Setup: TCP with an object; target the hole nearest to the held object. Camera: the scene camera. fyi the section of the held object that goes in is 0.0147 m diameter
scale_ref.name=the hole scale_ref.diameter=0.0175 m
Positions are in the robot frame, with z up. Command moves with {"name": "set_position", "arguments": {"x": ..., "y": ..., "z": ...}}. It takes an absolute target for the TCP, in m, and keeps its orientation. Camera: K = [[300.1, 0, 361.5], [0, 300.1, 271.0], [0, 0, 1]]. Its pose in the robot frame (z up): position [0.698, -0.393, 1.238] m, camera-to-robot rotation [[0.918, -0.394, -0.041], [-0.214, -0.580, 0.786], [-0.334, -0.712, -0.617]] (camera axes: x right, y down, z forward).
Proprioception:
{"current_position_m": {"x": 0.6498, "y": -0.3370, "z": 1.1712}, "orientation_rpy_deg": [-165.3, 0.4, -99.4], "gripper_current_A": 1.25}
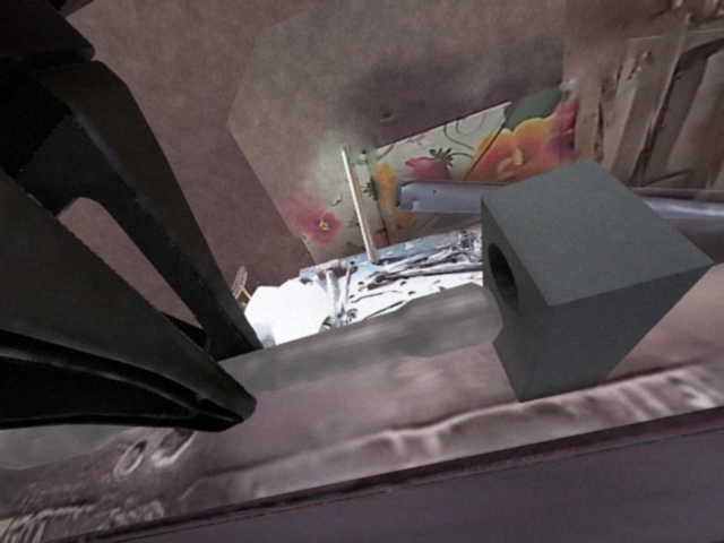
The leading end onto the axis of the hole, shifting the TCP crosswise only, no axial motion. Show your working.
Now at {"x": 0.6498, "y": -0.3370, "z": 1.1712}
Move by {"x": 0.0009, "y": 0.0054, "z": 0.0037}
x: 0.6498 + 0.0009 = 0.6507
y: -0.3370 + 0.0054 = -0.3316
z: 1.1712 + 0.0037 = 1.1749
Answer: {"name": "set_position", "arguments": {"x": 0.6507, "y": -0.3316, "z": 1.1749}}

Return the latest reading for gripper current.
1.25 A

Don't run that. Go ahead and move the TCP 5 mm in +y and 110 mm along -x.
{"name": "set_position", "arguments": {"x": 0.5398, "y": -0.3320, "z": 1.1712}}
